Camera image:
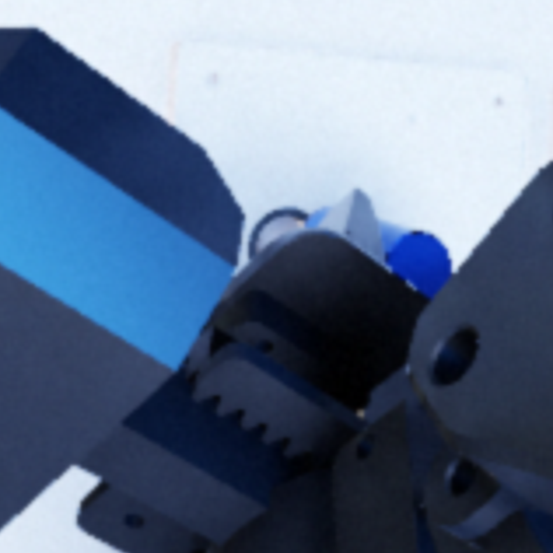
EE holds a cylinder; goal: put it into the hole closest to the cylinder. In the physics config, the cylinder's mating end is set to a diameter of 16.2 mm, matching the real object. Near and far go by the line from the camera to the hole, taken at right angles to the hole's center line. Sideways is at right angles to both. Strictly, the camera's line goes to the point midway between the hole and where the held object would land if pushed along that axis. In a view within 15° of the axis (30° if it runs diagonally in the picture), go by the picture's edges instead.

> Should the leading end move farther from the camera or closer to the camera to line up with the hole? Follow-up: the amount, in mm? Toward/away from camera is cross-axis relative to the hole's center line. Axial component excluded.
closer, 3.1 mm
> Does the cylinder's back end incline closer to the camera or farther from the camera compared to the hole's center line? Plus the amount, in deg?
0°
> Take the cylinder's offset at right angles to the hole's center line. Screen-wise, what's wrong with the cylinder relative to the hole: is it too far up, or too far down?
It's too far up on the screen.
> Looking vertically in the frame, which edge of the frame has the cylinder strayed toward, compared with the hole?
The top edge
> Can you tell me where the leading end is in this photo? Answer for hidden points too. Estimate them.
(329, 237)
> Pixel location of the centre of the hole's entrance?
(286, 247)
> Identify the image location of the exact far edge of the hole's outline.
(313, 256)
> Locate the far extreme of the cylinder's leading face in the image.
(356, 246)
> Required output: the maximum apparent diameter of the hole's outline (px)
63 px
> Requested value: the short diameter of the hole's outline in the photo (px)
57 px
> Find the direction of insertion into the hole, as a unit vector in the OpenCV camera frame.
[-0.38, 0.01, 0.92]
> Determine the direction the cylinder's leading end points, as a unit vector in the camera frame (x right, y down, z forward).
[-0.37, 0.00, 0.93]
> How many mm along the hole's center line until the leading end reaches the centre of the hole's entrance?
Unclear from this far: probably 12 to 38 mm. A closer look would settle it.
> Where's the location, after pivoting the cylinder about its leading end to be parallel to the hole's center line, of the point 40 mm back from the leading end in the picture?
(399, 258)
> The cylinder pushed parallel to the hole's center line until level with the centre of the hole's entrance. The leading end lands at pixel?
(303, 228)
